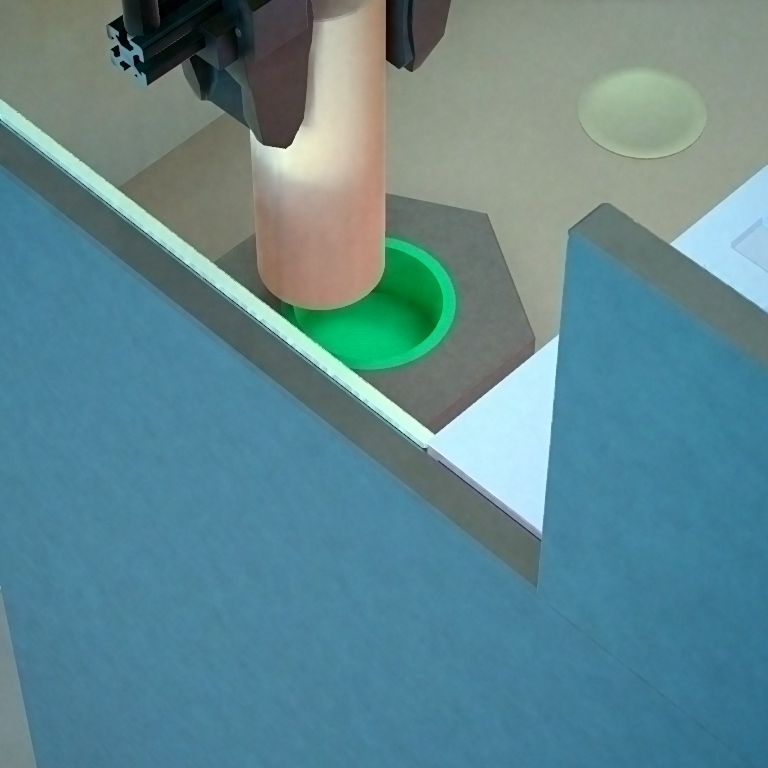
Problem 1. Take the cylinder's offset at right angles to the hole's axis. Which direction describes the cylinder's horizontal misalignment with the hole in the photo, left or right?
Left
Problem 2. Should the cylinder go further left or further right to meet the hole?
right
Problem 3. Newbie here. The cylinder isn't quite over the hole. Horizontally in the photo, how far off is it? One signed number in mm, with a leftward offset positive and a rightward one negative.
+11 mm
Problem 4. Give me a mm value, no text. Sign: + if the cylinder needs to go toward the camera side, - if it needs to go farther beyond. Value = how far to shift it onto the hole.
1
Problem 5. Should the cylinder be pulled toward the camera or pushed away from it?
pulled
